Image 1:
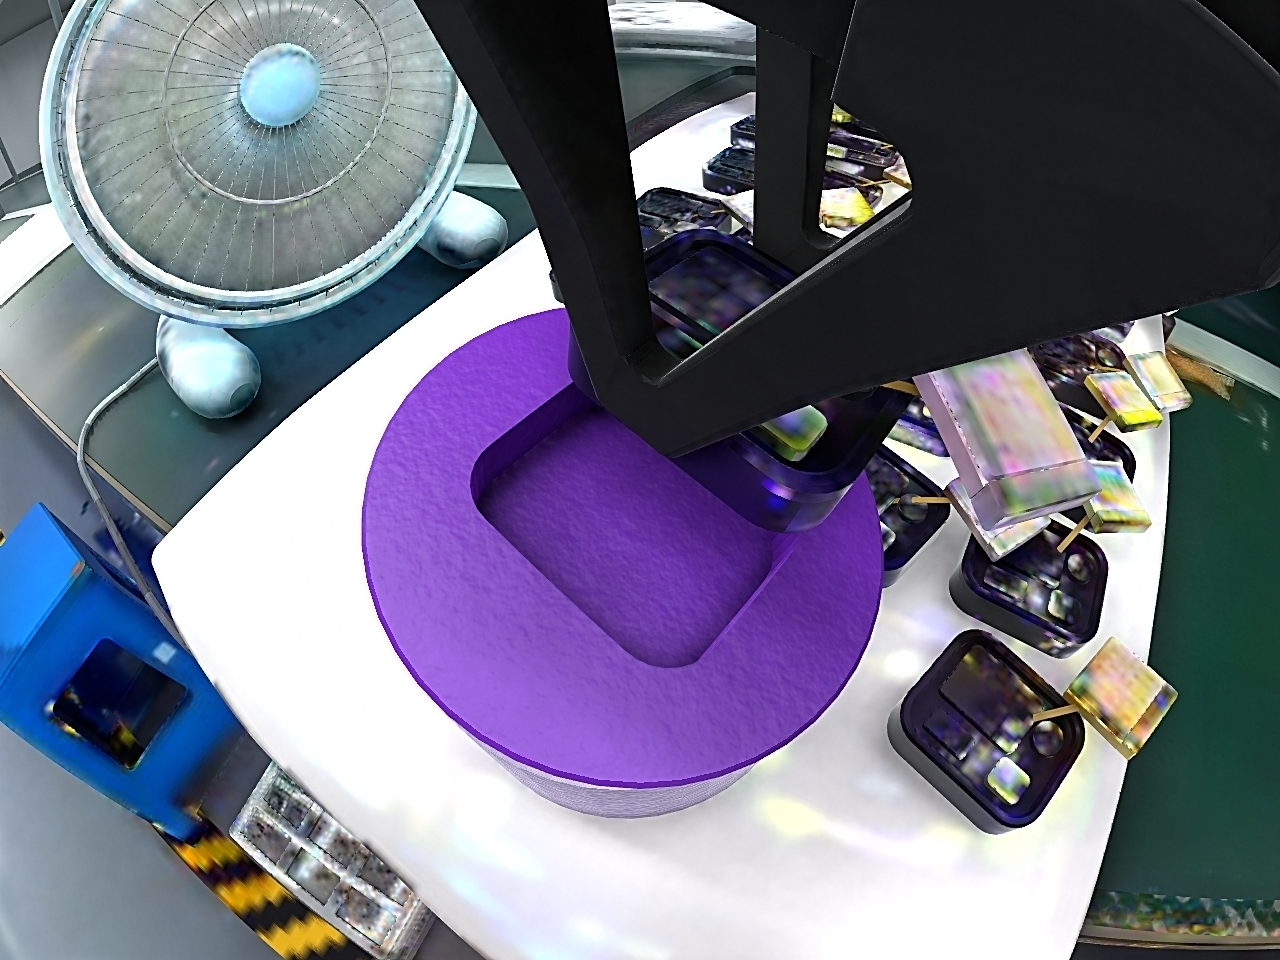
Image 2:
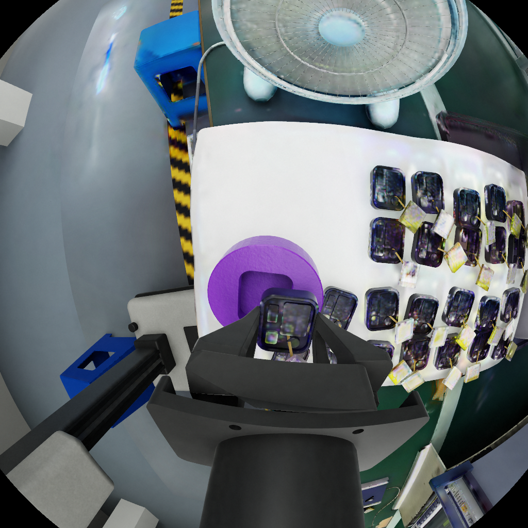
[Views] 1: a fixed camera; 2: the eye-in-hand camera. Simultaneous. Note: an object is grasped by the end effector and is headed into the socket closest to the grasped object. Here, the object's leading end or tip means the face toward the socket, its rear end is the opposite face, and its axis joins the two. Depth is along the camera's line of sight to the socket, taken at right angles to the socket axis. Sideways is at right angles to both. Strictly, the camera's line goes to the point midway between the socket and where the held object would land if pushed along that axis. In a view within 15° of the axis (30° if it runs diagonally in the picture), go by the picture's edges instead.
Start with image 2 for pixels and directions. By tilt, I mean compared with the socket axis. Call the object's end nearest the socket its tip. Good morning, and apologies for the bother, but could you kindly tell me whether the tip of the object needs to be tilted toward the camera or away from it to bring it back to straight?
Toward
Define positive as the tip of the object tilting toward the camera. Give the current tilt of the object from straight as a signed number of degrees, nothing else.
-4
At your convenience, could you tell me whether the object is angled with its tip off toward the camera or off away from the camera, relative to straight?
Away
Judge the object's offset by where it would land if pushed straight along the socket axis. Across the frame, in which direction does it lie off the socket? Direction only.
right
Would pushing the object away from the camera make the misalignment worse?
Yes
